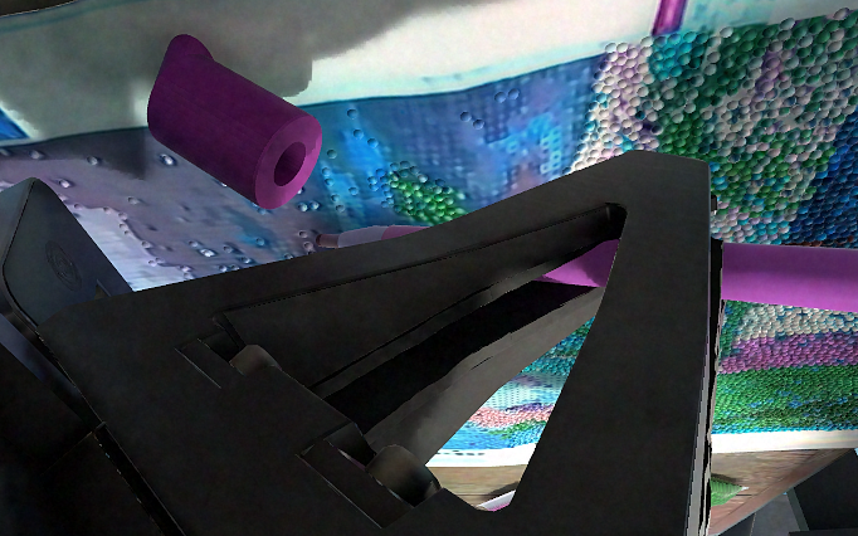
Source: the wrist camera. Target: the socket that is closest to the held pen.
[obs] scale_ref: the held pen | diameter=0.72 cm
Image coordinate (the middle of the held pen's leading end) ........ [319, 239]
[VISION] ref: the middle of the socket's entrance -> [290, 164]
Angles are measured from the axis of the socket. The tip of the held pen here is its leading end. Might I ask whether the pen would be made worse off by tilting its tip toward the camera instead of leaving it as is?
No

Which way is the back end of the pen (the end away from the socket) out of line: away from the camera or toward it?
Toward it

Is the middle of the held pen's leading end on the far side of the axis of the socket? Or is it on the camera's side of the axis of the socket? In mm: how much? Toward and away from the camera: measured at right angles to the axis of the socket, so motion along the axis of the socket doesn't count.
Far side, 1.9 mm

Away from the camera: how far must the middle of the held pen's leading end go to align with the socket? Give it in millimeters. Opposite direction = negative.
-1.9

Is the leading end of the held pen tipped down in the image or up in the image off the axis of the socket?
Down

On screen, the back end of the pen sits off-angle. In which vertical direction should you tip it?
Down
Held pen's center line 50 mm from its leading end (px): [588, 260]
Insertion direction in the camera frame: [-0.80, -0.51, 0.30]
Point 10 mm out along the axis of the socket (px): [330, 188]
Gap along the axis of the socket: 12.7 mm
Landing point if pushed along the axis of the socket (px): [268, 207]
